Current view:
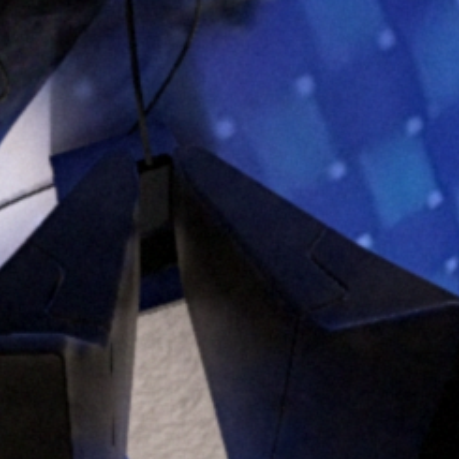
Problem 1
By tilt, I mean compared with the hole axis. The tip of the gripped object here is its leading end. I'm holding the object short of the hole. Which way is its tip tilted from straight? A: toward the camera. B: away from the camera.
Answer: B
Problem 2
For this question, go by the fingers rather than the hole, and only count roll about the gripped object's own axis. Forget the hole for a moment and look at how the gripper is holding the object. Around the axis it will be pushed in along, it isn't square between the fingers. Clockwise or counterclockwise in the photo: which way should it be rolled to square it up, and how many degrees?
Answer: clockwise, 25 degrees
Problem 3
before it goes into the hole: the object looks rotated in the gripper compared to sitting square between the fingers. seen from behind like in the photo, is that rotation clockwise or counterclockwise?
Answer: counterclockwise
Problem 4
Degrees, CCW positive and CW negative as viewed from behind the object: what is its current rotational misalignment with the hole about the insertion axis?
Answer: 18°
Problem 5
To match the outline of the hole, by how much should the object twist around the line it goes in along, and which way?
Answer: Clockwise, 18°.
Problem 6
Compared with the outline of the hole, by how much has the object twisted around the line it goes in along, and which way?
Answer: Anticlockwise, 18°.
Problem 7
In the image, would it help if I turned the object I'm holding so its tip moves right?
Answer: Yes
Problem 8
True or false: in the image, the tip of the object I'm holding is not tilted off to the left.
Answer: False
